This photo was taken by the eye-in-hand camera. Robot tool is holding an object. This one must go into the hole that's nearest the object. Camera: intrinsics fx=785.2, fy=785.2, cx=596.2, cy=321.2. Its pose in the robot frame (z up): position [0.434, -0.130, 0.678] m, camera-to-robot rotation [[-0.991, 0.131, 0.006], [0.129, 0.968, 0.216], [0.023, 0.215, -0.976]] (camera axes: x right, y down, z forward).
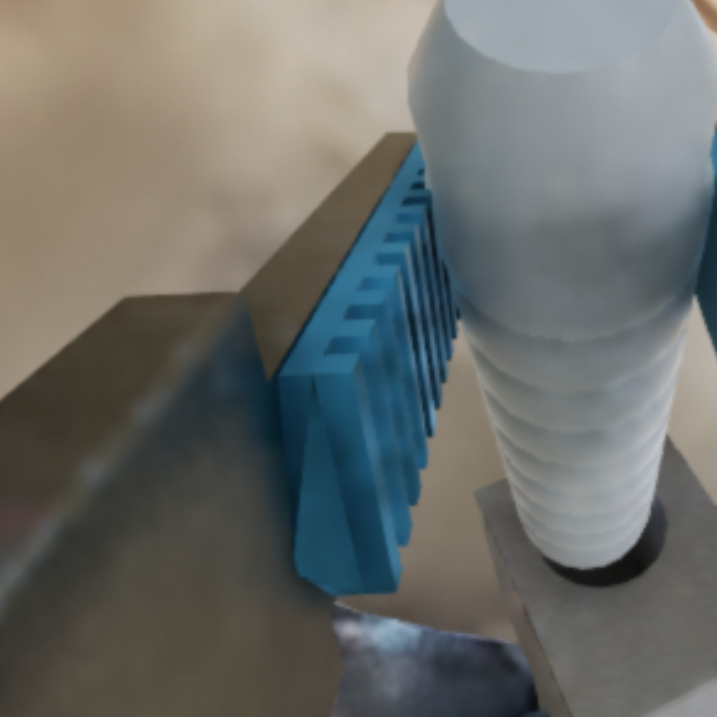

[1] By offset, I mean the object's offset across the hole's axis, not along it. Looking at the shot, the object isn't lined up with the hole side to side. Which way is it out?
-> Left
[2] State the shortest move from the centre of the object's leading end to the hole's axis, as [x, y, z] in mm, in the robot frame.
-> [-2.8, 0.2, 0.1]
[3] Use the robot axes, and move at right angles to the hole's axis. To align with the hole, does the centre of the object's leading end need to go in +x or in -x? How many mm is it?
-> 2.8 mm -x
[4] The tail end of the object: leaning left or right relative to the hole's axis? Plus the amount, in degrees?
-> 1° right
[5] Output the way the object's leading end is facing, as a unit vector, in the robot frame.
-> [0.07, 0.67, -0.74]
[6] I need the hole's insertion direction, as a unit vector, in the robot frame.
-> [0.05, 0.84, -0.53]
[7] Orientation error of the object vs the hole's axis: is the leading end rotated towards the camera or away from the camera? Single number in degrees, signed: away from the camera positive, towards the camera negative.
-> +16
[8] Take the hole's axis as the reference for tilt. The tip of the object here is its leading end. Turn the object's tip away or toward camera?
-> toward
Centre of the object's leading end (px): (584, 504)
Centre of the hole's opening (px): (600, 524)
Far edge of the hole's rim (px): (594, 468)
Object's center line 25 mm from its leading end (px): (582, 462)
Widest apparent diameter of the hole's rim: 132 px
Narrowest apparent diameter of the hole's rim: 117 px
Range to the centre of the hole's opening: 16.7 cm
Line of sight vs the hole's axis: 31°
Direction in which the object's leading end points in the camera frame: [0.00, 0.50, 0.87]
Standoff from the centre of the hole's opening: 7.7 mm
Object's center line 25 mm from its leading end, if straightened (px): (576, 428)
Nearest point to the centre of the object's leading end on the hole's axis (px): (598, 504)
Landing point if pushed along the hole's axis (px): (586, 525)
